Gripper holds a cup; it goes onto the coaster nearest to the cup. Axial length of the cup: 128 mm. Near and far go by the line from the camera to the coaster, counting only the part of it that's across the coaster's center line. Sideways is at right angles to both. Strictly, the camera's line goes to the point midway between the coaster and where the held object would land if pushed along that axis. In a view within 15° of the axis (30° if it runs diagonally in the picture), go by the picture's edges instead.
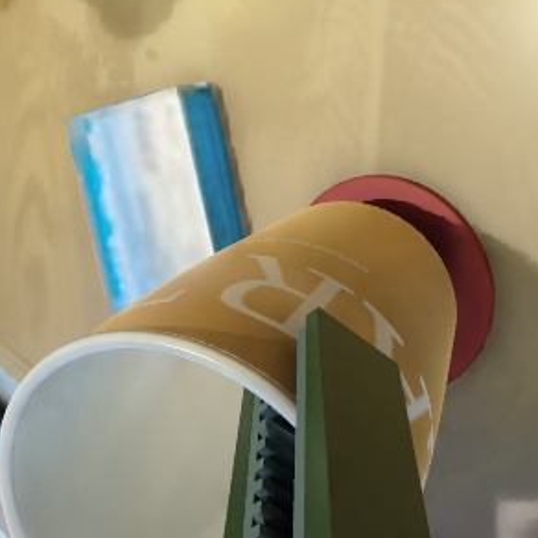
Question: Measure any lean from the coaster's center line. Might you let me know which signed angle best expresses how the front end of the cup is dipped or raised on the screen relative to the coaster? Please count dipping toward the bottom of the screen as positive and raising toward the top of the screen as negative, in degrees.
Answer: -10°
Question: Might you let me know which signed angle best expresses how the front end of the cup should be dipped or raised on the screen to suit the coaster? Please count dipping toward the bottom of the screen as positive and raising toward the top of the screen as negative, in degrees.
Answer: +10°
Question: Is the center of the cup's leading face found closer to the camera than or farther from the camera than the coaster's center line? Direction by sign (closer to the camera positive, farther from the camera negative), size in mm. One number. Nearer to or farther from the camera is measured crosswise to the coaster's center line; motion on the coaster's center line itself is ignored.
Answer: -0.1
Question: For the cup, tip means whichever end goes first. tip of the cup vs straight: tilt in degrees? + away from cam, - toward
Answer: +7°
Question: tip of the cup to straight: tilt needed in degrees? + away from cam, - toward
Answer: -7°
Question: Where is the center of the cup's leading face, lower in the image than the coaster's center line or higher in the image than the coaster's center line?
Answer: Higher
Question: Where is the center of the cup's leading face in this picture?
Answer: (353, 298)
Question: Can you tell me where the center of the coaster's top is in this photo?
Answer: (380, 287)
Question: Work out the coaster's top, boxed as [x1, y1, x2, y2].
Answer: [287, 176, 491, 395]
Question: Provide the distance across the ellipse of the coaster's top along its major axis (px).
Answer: 229 px
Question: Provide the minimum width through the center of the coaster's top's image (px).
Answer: 193 px
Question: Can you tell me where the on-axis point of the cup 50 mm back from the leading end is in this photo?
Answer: (305, 362)
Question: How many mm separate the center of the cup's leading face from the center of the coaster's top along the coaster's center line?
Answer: 20.2 mm
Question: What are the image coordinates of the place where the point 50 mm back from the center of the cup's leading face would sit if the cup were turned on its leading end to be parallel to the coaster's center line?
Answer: (275, 346)
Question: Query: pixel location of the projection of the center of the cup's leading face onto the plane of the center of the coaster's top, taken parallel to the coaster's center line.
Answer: (378, 283)
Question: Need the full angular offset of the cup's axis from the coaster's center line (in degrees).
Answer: 12°
